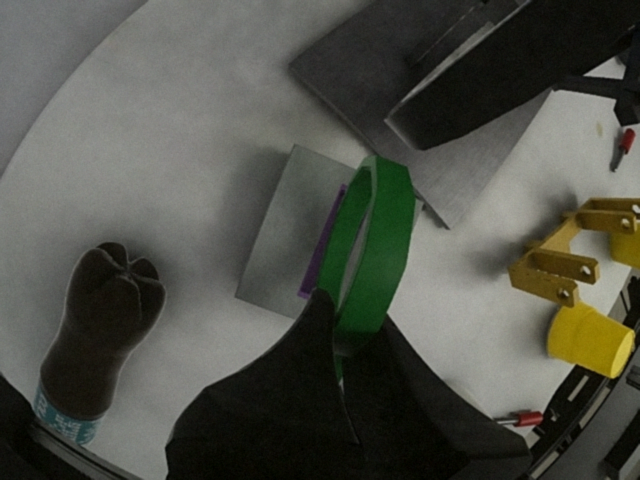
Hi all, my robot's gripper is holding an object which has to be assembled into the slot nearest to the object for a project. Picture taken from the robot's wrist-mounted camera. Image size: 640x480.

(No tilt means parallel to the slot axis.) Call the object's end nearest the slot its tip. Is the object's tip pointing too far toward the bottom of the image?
No
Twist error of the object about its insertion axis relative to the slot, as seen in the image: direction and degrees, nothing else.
counterclockwise 5°
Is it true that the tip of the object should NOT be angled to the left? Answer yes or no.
no
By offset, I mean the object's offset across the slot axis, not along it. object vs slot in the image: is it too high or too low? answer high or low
high
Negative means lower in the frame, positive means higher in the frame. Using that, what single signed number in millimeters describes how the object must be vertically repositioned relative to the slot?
-8.1 mm
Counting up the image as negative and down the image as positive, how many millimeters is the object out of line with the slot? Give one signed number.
-8.1 mm
